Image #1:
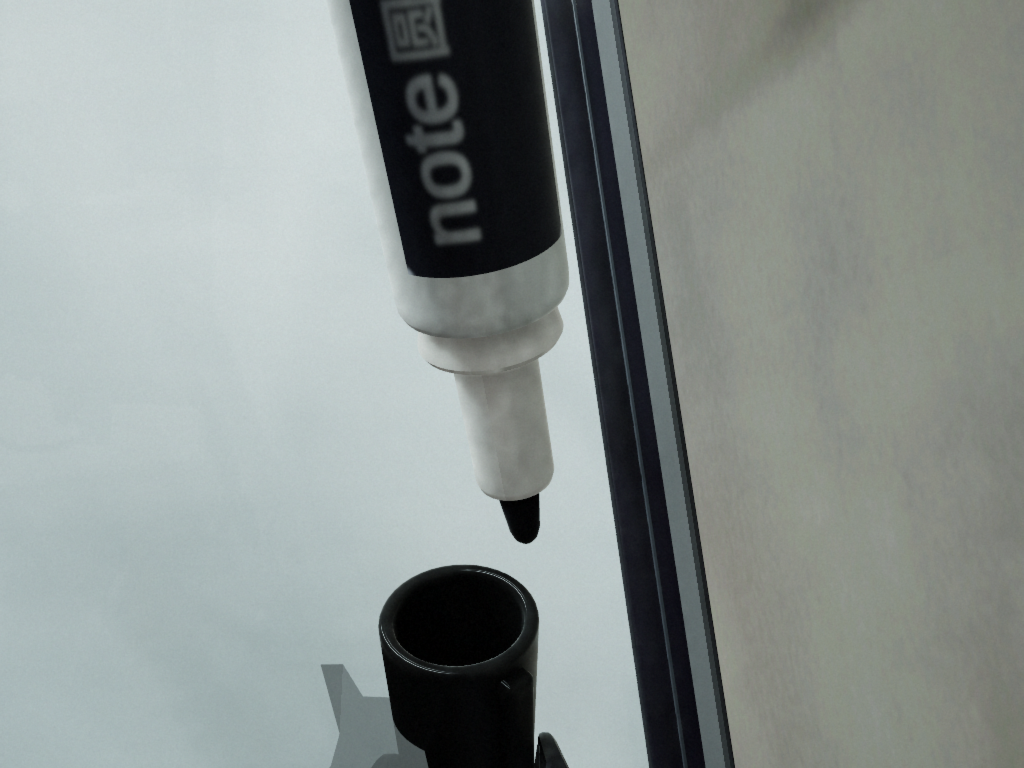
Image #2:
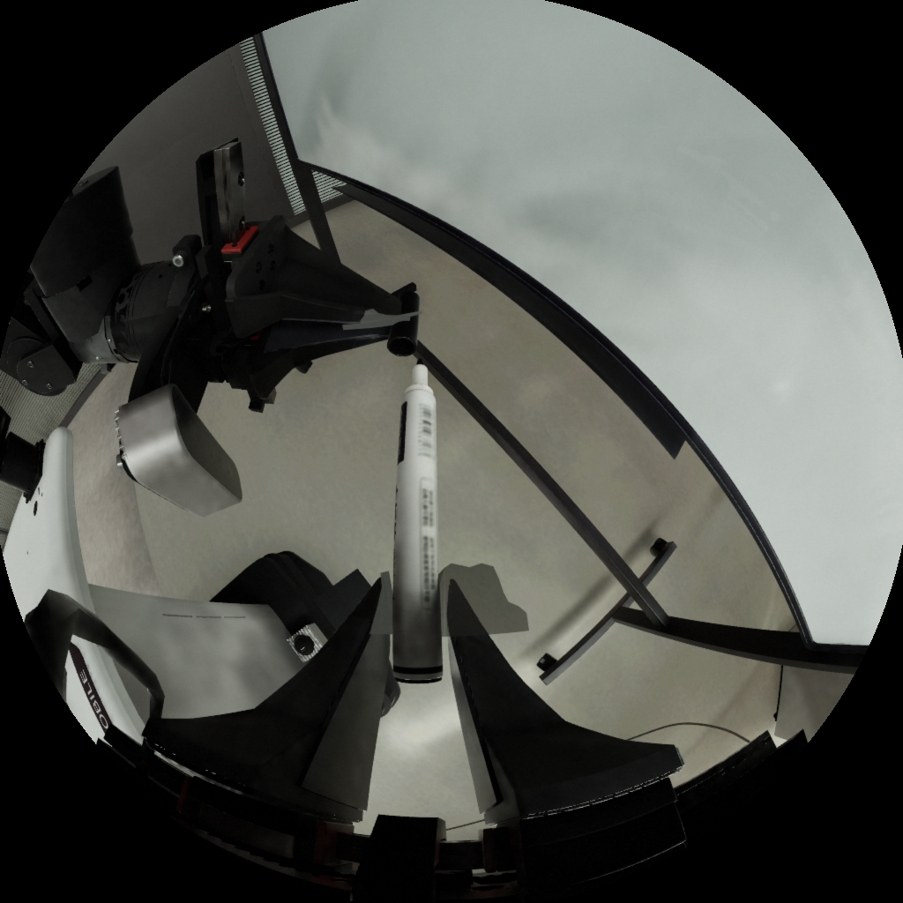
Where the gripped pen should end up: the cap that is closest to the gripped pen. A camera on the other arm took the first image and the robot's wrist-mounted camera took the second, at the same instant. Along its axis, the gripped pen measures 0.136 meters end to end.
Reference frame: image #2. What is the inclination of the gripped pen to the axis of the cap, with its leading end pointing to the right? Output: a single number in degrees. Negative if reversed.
-1.4
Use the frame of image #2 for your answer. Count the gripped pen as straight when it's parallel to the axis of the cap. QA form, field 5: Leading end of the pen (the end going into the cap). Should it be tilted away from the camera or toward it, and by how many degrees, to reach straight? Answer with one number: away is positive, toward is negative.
-7.6°
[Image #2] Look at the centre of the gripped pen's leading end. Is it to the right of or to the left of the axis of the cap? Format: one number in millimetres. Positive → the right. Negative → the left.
9
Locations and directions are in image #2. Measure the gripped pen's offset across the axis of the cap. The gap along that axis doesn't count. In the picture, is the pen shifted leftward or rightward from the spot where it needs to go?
It's shifted rightward.
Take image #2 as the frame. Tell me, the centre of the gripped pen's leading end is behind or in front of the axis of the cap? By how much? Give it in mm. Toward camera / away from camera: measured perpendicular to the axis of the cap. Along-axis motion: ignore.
behind, 7 mm
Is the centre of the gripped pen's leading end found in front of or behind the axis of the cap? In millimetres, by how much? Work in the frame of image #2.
behind, 7 mm
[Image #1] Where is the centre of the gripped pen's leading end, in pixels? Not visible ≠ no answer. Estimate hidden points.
(527, 541)
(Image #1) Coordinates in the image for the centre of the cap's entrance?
(458, 615)
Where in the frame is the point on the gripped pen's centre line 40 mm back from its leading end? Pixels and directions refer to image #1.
(456, 143)
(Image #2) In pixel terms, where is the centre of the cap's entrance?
(401, 347)
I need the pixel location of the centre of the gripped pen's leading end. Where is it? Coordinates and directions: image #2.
(420, 358)
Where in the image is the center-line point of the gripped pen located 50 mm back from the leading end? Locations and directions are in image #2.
(417, 445)
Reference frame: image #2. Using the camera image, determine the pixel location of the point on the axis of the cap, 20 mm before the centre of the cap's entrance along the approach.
(397, 381)
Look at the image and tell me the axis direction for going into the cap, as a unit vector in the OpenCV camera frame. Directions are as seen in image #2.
[0.01, -0.92, 0.40]
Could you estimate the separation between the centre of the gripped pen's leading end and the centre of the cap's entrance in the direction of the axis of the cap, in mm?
0 mm
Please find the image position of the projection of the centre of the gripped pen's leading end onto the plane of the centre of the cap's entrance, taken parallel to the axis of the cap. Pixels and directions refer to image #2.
(420, 358)
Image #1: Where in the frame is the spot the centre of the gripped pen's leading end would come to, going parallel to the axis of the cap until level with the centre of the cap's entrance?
(527, 541)
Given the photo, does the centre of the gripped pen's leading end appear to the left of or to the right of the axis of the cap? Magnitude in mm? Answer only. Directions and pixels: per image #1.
right, 7 mm
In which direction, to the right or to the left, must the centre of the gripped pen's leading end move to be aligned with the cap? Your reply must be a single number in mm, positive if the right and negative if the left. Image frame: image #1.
-7
